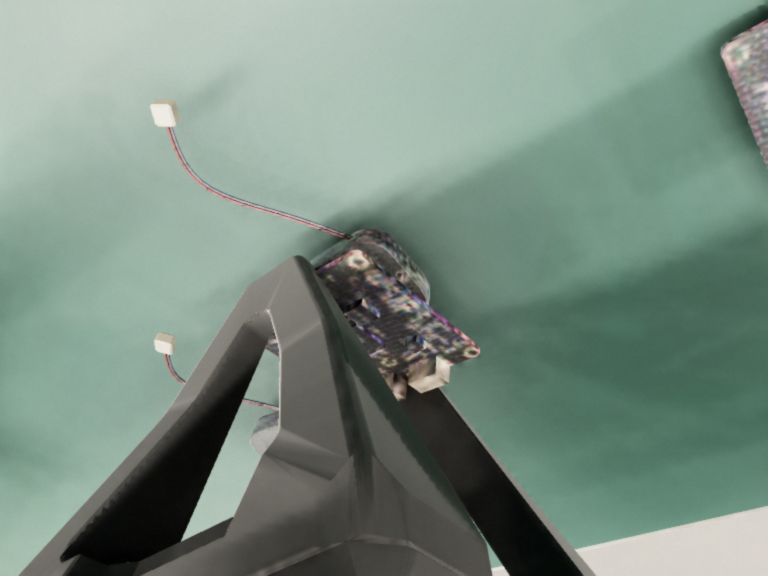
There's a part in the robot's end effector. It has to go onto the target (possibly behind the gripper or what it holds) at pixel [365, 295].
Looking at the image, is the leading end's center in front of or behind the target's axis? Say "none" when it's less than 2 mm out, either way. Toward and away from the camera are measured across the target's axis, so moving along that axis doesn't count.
none

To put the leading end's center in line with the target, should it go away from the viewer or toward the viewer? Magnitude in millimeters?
0.4 mm toward

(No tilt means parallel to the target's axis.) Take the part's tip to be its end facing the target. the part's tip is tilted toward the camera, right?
yes

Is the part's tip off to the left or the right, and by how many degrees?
The left, 5°

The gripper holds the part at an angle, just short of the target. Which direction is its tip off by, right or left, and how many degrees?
Left, 5 degrees

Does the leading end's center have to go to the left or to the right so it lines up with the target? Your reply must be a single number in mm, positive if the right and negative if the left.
+0.1
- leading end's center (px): (355, 331)
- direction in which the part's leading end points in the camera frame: [0.10, -0.76, 0.64]
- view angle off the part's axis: 55°
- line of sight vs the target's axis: 39°
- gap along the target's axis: 12.1 mm
